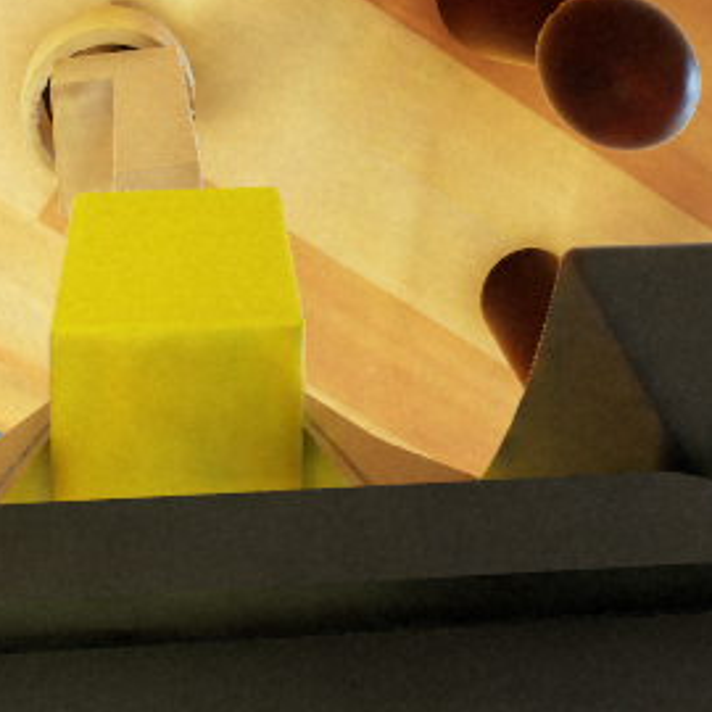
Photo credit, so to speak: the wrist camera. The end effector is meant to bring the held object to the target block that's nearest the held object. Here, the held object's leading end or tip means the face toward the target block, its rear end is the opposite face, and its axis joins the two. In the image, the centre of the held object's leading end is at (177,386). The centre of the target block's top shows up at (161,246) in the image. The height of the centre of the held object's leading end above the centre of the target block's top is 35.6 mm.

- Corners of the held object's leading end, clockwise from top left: (72,188), (280,182), (276,575), (76,586)
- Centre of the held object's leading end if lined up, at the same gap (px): (175,388)
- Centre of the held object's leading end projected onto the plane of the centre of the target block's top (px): (162,245)

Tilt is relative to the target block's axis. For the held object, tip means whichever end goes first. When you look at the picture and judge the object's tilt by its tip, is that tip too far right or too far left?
The tip is too far right.

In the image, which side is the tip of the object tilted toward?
Right

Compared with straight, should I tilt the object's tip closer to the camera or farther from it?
Farther from the camera.

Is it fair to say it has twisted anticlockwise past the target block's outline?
No
